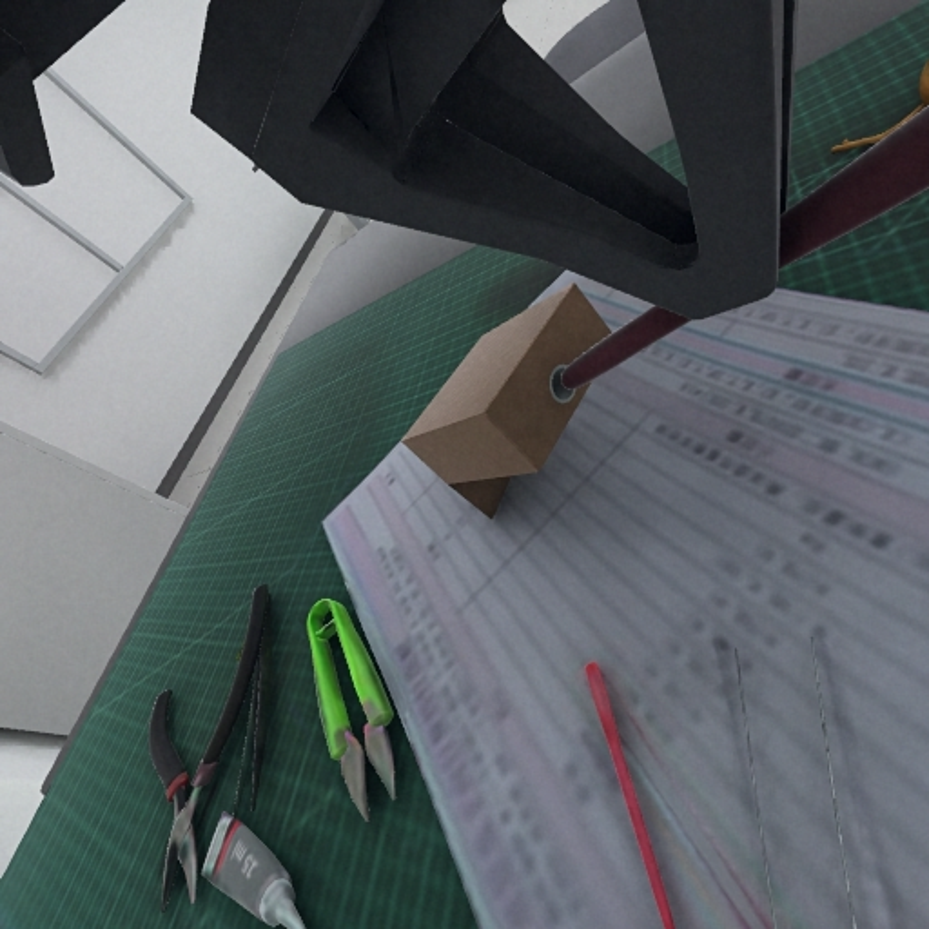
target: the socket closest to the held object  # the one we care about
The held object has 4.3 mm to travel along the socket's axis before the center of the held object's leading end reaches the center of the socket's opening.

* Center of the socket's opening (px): (563, 383)
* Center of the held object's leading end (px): (566, 380)
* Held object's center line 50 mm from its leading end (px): (713, 286)
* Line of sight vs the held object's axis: 40°
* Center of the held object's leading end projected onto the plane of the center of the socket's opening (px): (556, 384)
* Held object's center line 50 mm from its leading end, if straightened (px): (746, 317)
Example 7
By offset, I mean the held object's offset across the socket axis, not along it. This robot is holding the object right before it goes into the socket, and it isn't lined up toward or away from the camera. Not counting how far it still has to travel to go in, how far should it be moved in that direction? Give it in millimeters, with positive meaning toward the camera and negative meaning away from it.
-3 mm
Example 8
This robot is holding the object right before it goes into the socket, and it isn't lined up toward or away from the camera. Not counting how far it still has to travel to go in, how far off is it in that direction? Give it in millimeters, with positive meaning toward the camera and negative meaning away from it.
+3 mm
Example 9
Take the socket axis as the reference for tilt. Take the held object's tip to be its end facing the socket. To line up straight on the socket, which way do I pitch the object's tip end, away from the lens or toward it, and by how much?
Toward the lens, 8°
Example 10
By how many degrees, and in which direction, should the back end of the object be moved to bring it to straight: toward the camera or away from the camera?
8°, away from the camera
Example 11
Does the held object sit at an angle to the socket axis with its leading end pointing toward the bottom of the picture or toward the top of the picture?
Down
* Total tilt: 12°
